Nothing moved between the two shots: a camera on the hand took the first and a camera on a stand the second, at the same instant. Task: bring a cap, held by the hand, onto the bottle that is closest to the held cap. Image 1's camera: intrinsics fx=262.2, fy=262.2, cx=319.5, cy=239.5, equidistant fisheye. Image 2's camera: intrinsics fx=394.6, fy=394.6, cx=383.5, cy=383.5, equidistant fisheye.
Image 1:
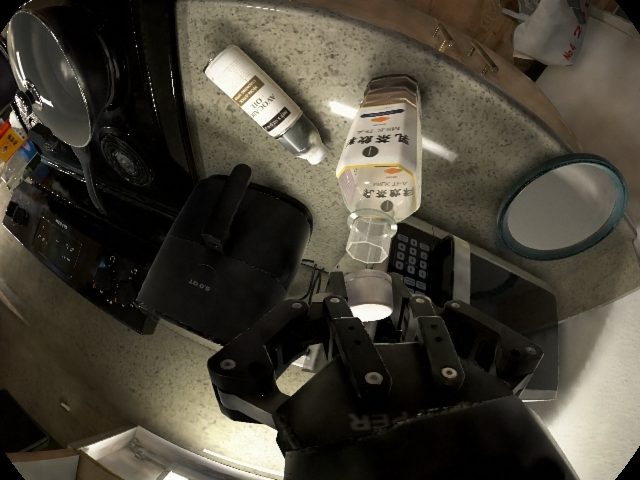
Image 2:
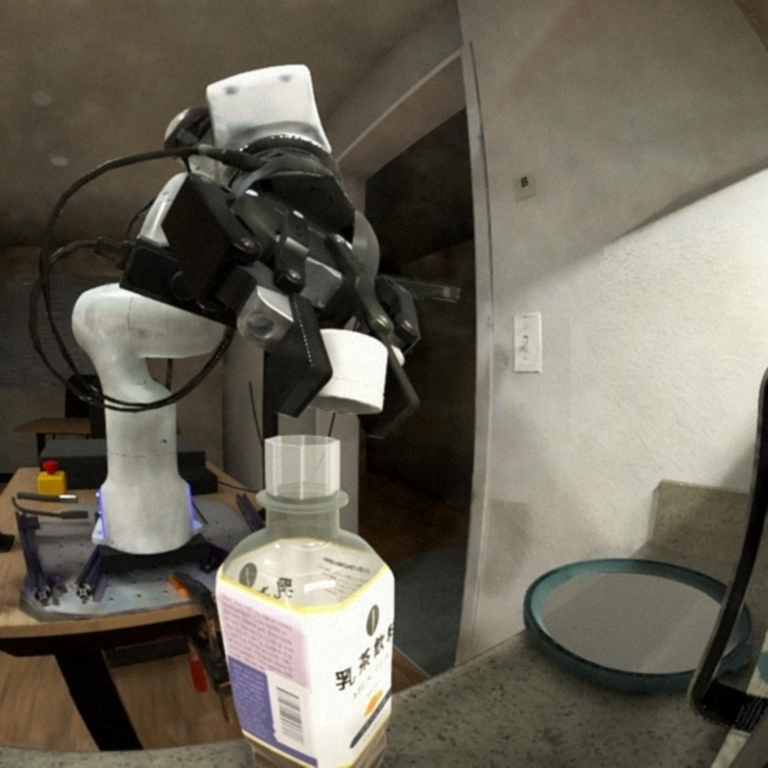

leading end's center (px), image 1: (366, 280)
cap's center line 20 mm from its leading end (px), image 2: (343, 349)
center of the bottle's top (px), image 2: (302, 440)
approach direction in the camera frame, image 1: [0.27, -0.82, 0.50]
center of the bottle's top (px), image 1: (366, 253)
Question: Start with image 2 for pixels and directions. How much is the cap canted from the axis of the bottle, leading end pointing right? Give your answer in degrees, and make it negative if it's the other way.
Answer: -8.8
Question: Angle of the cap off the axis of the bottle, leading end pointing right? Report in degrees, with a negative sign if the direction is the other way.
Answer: -8.8
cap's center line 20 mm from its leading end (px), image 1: (367, 310)
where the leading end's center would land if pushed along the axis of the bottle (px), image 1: (370, 263)
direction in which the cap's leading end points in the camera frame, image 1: [0.04, -0.82, 0.57]
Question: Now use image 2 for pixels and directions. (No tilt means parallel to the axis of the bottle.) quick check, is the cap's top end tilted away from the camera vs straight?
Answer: yes
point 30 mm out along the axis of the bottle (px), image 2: (303, 354)
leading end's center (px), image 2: (334, 406)
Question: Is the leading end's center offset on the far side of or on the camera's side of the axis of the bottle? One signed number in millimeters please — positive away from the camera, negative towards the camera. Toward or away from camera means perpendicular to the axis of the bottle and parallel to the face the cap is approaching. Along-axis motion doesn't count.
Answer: -8
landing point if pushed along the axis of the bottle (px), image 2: (333, 444)
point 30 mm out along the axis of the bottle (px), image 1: (356, 298)
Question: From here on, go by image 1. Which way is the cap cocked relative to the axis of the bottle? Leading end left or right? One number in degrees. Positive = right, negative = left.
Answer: -13.7
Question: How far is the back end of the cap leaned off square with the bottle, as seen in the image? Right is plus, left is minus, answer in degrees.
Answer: 13.7°
